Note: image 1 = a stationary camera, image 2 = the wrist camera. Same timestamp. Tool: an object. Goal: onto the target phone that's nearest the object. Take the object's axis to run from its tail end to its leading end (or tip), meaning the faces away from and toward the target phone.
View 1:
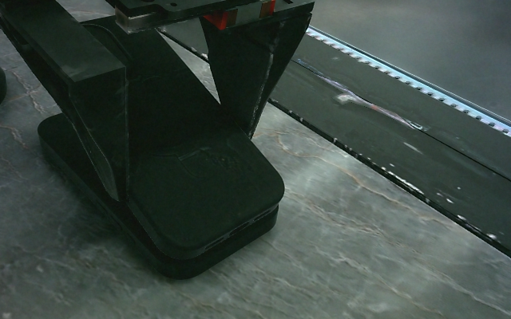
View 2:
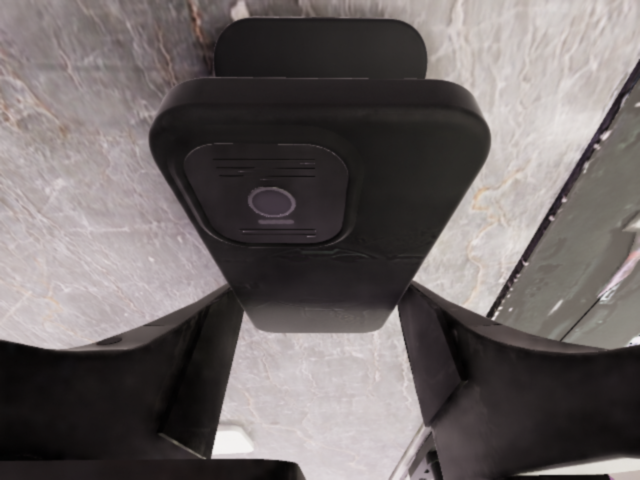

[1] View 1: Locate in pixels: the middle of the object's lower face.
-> [152, 125]

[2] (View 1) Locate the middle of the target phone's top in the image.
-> [150, 159]

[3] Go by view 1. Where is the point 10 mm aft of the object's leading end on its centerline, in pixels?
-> [155, 113]

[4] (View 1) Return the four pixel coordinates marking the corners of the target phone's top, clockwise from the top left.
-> [31, 121], [134, 88], [287, 203], [175, 270]

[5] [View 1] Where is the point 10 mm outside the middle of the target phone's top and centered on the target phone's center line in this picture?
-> [149, 145]

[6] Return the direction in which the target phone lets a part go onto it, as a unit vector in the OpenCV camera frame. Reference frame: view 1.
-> [-0.09, 0.79, 0.60]

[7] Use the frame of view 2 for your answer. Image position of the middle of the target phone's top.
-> [319, 216]

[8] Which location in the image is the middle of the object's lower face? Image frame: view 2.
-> [319, 255]

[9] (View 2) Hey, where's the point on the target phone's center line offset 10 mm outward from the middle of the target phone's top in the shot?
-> [319, 229]

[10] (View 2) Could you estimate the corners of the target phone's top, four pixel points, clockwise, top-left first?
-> [206, 22], [434, 24], [377, 315], [260, 315]

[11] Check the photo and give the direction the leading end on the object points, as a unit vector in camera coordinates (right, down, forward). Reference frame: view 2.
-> [0.00, -0.84, 0.54]

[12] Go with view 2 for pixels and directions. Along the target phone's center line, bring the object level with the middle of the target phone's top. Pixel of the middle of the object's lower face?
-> [319, 221]

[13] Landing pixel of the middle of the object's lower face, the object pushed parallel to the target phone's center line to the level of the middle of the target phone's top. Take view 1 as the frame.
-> [153, 162]

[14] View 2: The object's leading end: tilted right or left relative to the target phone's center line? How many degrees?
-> Left, 0.2°

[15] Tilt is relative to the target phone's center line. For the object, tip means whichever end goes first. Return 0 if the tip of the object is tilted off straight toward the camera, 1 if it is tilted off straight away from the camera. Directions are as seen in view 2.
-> 0

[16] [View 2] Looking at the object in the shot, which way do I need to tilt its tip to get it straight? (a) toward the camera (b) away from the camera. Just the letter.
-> b

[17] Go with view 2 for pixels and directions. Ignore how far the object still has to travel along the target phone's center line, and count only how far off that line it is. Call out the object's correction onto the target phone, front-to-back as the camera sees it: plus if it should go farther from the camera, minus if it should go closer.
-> -3.1 mm

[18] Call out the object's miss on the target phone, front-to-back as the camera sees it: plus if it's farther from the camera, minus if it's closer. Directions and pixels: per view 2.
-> +3.1 mm
